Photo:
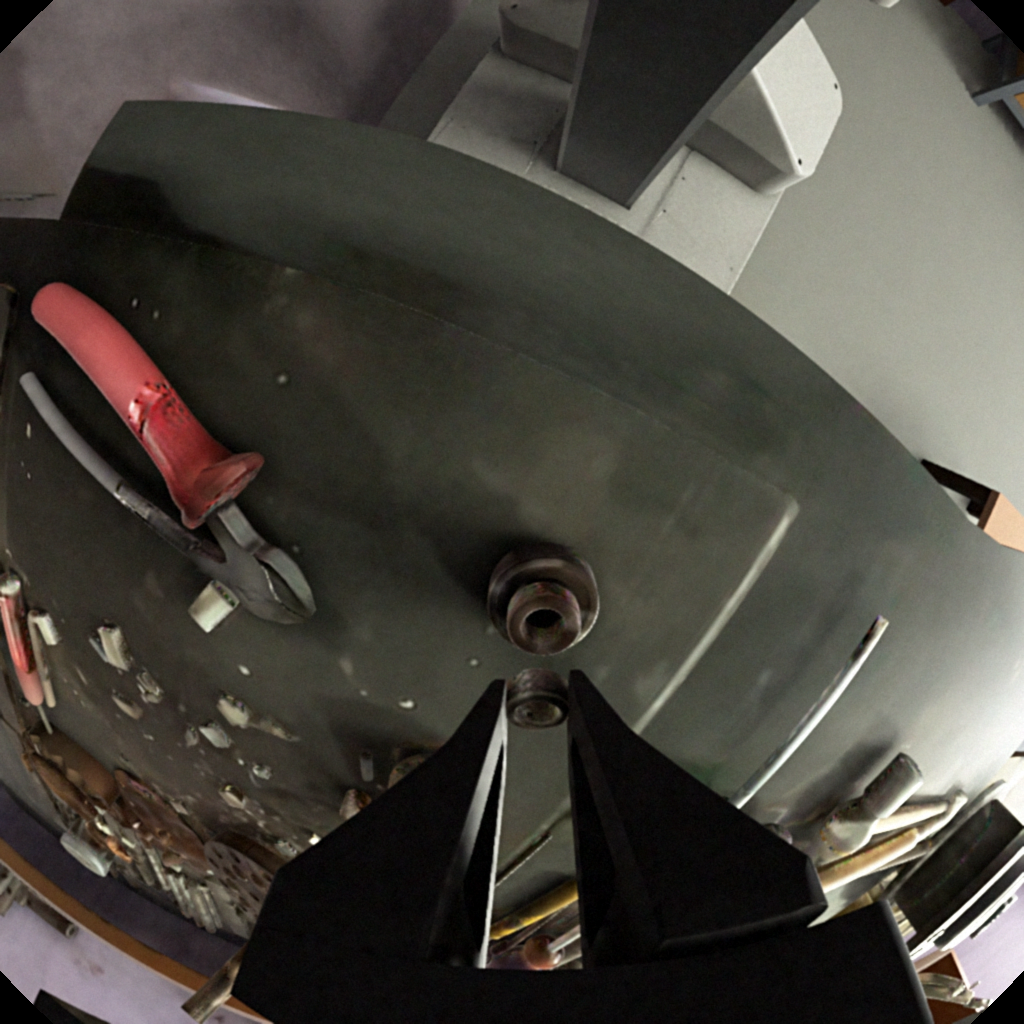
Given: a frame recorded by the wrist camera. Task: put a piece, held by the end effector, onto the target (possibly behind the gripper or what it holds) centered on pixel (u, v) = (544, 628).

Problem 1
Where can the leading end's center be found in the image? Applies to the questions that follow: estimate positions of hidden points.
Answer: [537, 685]
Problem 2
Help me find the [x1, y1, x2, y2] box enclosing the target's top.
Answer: [507, 596, 581, 657]
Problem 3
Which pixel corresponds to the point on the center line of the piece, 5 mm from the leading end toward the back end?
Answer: [537, 702]
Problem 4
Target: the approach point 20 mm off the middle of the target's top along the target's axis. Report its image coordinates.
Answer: [547, 679]
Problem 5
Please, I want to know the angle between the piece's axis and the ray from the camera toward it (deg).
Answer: 53
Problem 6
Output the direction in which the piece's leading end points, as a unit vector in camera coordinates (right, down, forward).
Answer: [0.04, -0.53, 0.85]
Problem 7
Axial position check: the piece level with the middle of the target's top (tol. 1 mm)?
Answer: No
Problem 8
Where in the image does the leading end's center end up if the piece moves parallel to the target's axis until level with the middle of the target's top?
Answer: [536, 663]
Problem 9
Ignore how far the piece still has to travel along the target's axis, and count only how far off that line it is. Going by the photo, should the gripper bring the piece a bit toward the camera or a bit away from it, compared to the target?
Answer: A bit toward the camera, 11.3 mm.
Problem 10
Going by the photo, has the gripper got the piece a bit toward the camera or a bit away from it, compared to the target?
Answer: A bit away from the camera, 11.3 mm.
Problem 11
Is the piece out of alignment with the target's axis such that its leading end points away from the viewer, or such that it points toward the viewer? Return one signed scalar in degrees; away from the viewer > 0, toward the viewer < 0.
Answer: -11
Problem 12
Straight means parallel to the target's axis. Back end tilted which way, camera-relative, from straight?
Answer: Away from the camera.
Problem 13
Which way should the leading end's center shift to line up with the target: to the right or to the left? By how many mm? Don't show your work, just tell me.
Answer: 2.5 mm right
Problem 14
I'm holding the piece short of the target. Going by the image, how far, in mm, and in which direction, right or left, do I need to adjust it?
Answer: 2.5 mm, right
